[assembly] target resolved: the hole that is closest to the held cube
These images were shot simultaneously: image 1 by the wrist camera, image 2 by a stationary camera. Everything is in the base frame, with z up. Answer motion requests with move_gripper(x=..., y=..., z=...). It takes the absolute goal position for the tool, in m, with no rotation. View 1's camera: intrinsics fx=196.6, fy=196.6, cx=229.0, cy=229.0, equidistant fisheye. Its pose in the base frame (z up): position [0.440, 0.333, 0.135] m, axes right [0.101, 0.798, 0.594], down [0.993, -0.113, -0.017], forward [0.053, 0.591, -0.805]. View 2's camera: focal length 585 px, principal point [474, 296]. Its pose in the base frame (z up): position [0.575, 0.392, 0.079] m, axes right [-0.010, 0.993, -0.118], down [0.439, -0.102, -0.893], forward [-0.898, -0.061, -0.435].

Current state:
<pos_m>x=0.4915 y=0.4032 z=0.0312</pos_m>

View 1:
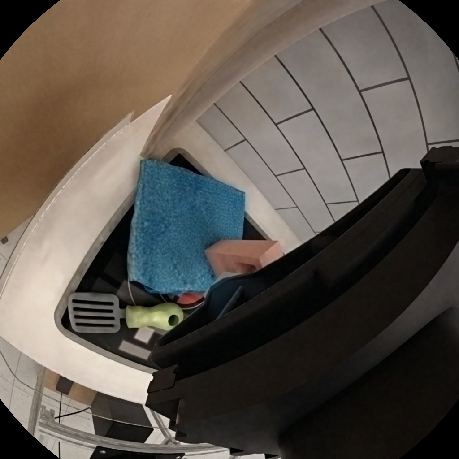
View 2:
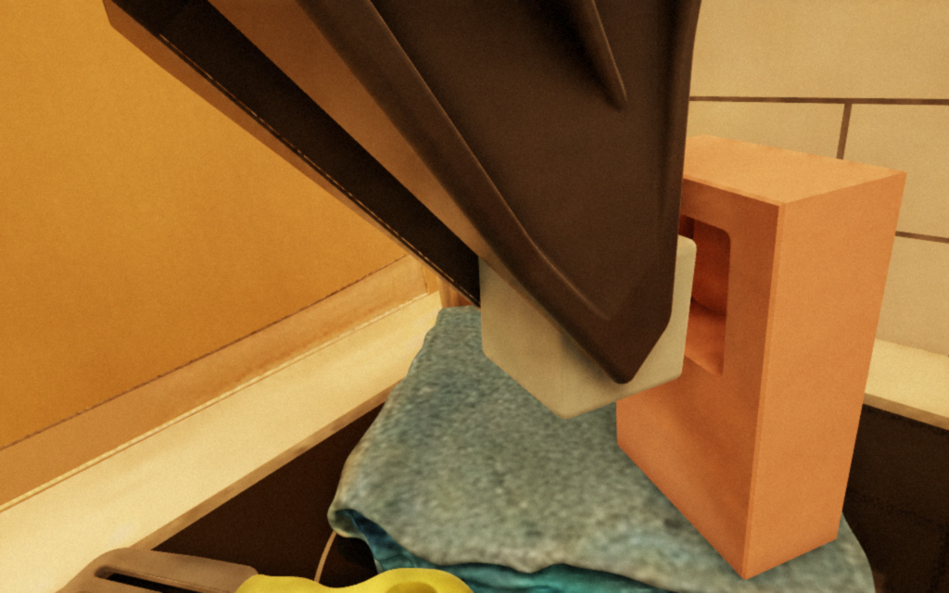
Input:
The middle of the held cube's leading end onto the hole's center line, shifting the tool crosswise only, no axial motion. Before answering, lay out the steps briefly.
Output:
Now at x=0.4915 y=0.4032 z=0.0312
Move by x=-0.0001 y=0.0000 z=-0.0007
x: 0.4915 - 0.0001 = 0.4914
y: 0.4032 + 0.0000 = 0.4032
z: 0.0312 - 0.0007 = 0.0305
Answer: move_gripper(x=0.4914, y=0.4032, z=0.0305)
